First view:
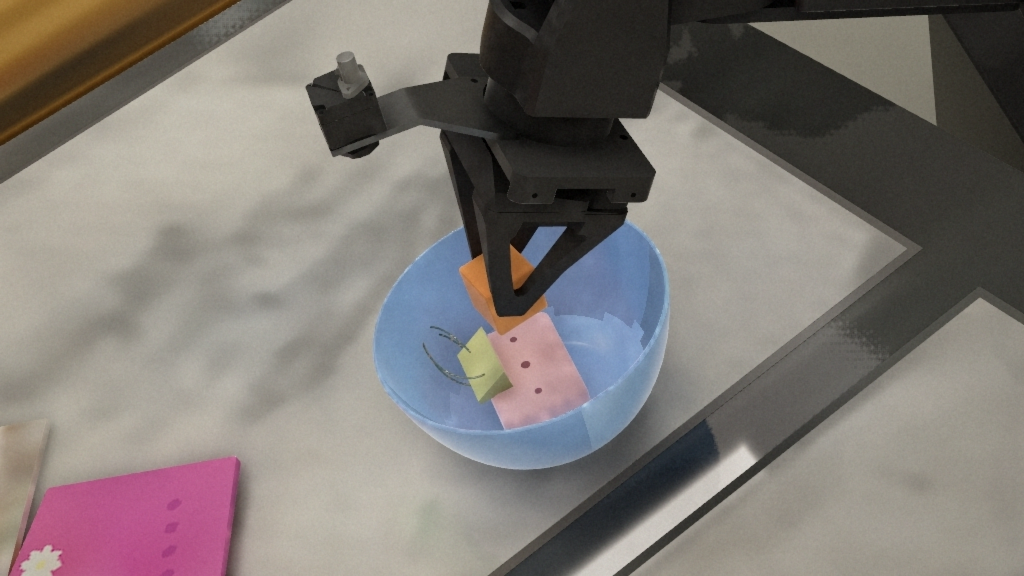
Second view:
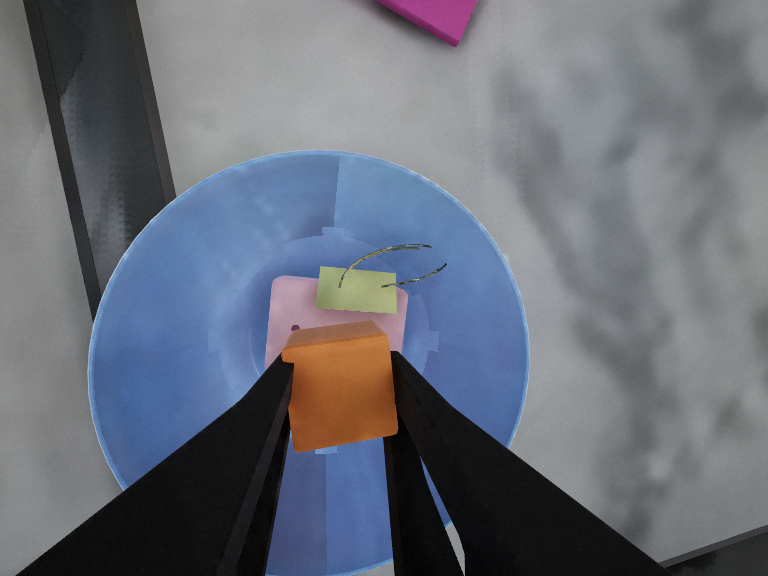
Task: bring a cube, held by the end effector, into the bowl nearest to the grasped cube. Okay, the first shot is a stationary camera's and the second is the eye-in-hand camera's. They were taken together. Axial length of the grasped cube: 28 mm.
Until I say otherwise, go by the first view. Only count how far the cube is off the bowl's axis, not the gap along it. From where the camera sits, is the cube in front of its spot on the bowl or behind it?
behind
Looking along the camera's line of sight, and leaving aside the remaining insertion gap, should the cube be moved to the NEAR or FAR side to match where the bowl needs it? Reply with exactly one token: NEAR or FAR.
NEAR
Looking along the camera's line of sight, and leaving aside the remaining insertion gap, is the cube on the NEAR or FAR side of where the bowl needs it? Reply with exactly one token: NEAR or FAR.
FAR
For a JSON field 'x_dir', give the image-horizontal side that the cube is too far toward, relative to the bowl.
left
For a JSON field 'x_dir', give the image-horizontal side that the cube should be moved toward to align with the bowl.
right
